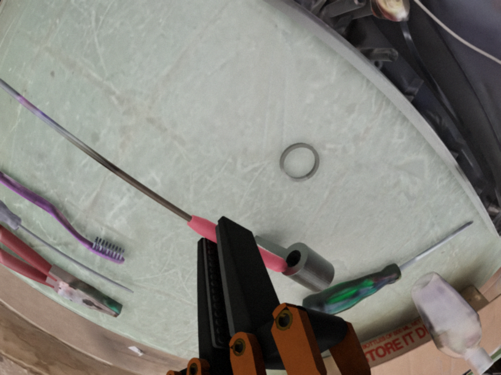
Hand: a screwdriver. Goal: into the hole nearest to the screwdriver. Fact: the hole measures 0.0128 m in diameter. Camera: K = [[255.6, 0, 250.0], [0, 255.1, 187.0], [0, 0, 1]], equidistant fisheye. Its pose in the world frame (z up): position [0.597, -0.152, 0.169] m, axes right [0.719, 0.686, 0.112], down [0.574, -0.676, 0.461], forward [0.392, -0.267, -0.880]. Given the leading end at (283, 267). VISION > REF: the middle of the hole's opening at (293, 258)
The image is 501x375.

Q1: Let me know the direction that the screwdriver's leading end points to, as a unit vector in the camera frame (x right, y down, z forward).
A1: [0.71, 0.51, 0.48]
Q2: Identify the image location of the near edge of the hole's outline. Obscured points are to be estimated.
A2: (298, 261)
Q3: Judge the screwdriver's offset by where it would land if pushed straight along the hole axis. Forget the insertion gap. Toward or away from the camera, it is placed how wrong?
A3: Too far away from the camera
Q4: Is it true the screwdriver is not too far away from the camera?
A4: No
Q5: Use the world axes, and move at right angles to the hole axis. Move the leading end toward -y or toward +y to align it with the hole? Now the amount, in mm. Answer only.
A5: 8.4 mm +y
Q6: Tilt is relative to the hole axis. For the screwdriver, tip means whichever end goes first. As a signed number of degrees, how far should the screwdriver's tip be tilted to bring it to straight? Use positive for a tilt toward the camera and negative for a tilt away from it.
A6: +5°
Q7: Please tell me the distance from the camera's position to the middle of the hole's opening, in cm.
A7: 17.0 cm
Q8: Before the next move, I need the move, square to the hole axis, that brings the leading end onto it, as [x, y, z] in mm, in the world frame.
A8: [0.0, 8.4, -1.6]
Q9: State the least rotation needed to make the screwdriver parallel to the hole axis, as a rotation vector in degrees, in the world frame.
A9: [0, -6, -1]
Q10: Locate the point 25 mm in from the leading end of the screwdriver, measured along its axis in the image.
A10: (256, 253)
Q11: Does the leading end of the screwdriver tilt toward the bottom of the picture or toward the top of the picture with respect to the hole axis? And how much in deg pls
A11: 4° up
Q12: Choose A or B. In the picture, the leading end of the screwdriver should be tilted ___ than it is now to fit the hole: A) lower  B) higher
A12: A
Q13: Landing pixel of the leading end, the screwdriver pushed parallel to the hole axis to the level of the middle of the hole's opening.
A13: (284, 267)
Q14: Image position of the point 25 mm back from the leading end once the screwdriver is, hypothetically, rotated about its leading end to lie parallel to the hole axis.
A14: (256, 250)
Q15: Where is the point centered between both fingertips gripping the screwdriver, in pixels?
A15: (225, 241)
